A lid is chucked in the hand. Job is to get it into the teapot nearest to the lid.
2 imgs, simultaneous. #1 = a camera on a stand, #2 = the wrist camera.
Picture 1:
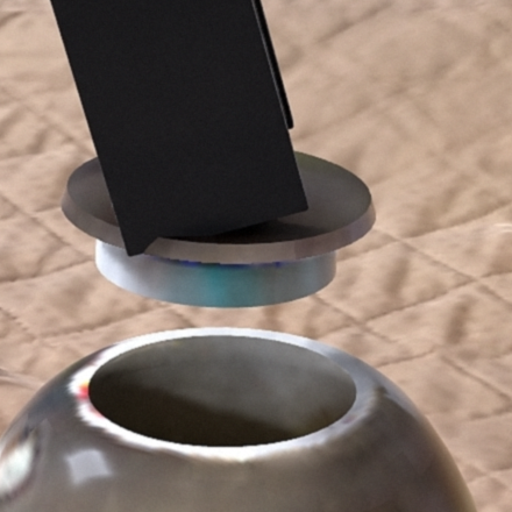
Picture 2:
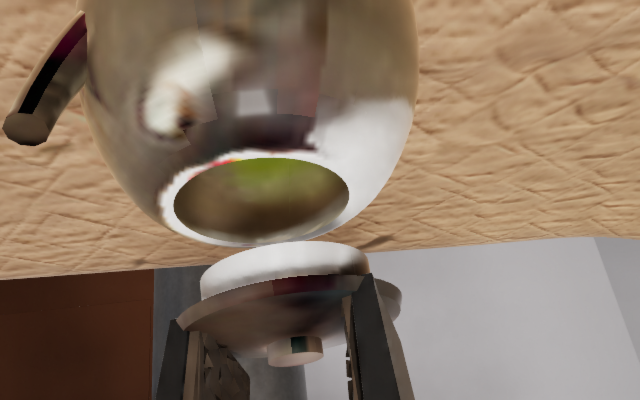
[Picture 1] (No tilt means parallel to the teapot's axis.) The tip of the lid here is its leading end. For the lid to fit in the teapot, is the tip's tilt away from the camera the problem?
No

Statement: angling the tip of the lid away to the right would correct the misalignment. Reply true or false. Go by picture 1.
true

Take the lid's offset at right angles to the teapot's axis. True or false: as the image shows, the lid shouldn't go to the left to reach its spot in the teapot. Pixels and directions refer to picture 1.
True

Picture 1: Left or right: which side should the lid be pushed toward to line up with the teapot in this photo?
right

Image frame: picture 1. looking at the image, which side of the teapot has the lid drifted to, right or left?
left

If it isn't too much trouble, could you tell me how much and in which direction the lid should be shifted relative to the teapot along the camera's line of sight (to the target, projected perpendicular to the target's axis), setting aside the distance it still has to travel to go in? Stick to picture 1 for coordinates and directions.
4.0 mm toward the camera

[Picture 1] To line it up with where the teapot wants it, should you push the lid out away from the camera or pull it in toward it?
Pull in

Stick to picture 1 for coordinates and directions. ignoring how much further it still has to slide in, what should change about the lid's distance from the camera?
make it closer
